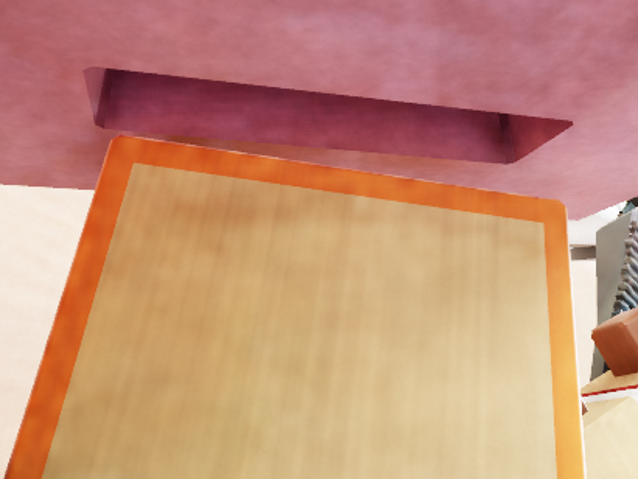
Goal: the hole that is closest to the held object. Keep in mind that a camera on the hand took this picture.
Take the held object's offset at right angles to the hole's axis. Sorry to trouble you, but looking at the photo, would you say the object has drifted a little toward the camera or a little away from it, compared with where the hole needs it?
away

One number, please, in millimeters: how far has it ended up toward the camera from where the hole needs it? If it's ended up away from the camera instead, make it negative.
-8.2 mm

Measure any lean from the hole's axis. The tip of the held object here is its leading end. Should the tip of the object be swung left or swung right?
It should be swung left.

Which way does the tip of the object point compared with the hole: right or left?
Right

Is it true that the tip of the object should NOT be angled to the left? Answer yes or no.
no

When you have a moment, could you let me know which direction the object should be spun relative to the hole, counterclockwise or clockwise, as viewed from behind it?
Clockwise

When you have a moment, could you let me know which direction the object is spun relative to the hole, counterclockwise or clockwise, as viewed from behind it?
Counterclockwise

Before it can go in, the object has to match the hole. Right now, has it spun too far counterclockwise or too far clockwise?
counterclockwise
